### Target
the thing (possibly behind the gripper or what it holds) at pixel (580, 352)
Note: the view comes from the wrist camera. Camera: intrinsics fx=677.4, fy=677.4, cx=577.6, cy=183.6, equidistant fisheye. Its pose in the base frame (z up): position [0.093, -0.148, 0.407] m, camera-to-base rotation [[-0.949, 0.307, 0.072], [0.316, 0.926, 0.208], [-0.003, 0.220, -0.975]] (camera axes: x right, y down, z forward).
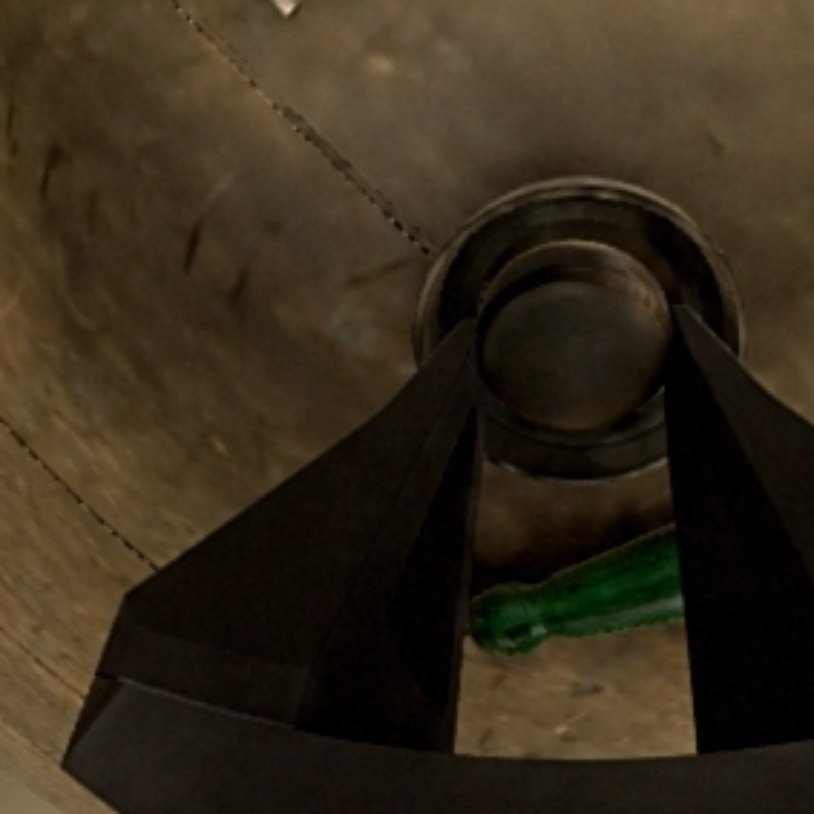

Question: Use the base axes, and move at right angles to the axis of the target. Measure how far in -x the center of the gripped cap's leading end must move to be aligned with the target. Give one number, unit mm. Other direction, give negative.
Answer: -2
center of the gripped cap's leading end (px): (574,323)
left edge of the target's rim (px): (421,348)
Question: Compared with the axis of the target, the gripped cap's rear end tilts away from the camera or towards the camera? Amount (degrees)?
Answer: away, 9 degrees
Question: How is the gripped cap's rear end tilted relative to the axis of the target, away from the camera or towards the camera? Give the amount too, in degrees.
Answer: away, 9 degrees
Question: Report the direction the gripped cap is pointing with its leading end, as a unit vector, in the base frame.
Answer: [-0.04, -0.15, -0.99]
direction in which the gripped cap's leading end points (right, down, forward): [0.00, -0.37, 0.93]
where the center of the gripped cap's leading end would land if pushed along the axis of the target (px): (574,306)
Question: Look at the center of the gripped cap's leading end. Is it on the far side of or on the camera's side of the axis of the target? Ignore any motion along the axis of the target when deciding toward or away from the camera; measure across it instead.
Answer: camera's side
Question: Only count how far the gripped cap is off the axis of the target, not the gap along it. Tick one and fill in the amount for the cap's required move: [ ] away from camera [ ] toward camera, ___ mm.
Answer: Away from camera, 9 mm
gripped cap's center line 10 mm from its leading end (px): (574,357)
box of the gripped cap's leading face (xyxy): [481, 239, 668, 395]
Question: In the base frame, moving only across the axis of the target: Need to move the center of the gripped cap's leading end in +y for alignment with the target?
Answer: yes
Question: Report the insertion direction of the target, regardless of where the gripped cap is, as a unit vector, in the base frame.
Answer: [0.00, 0.00, -1.00]
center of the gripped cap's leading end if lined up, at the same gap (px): (580,371)
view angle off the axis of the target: 27 degrees
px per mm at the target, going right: 5.5
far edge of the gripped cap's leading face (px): (573,395)
